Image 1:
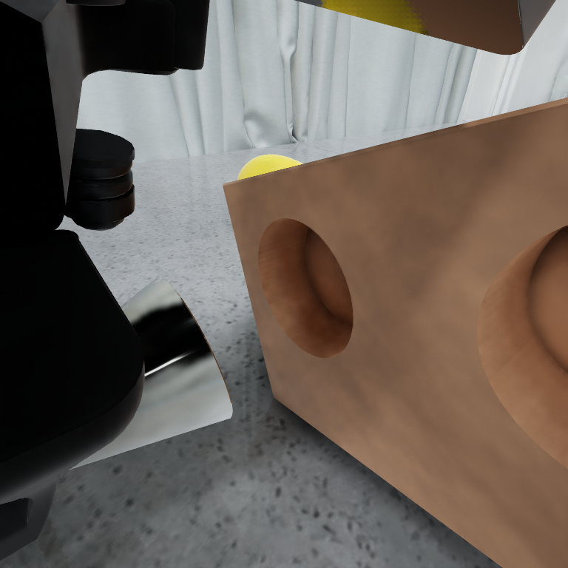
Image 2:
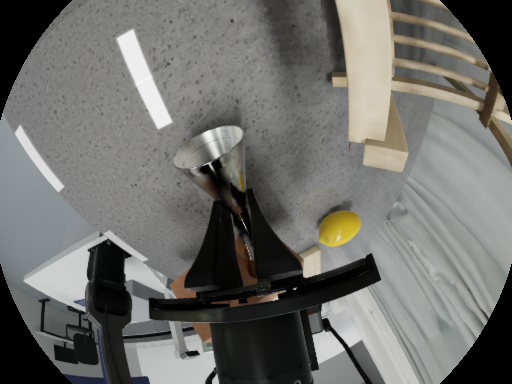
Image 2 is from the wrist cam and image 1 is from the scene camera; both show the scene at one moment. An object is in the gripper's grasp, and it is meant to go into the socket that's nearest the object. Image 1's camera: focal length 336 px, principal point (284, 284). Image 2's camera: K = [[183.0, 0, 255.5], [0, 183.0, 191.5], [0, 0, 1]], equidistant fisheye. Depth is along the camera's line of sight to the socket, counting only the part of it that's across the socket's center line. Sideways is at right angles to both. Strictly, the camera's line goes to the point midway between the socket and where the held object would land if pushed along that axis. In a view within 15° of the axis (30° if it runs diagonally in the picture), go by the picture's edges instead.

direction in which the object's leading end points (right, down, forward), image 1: [0.79, -0.40, 0.47]
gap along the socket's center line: 32.9 mm
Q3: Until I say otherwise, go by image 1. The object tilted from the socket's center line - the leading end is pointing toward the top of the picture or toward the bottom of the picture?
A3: up
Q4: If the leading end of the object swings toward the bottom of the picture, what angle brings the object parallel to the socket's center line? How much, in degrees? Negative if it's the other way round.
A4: +4
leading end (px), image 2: (255, 241)
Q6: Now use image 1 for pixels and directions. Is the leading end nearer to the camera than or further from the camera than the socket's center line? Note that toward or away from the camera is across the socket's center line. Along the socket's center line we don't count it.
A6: further
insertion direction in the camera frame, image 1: [0.80, -0.32, 0.51]
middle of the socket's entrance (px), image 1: (298, 290)
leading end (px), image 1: (192, 347)
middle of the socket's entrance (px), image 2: (261, 260)
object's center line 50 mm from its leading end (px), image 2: (239, 211)
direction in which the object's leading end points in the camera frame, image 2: [0.26, 0.70, 0.67]
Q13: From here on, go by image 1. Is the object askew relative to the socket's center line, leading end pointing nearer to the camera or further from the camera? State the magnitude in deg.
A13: nearer, 3 deg
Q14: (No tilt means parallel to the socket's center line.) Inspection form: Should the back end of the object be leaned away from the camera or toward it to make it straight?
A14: The back end should be leaned 3° toward the camera.
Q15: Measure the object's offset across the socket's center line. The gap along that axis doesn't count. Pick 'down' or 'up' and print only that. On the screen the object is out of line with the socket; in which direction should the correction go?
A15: up
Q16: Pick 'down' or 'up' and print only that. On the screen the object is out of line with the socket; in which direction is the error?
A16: down
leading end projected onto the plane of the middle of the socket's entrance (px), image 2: (262, 253)
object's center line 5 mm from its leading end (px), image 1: (174, 357)
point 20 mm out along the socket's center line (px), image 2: (257, 254)
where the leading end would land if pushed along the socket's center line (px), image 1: (288, 304)
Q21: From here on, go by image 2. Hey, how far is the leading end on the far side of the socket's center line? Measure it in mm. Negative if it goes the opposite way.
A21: +7.2
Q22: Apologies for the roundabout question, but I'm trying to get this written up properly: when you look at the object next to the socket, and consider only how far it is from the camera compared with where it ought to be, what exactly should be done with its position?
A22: Move it closer to the camera
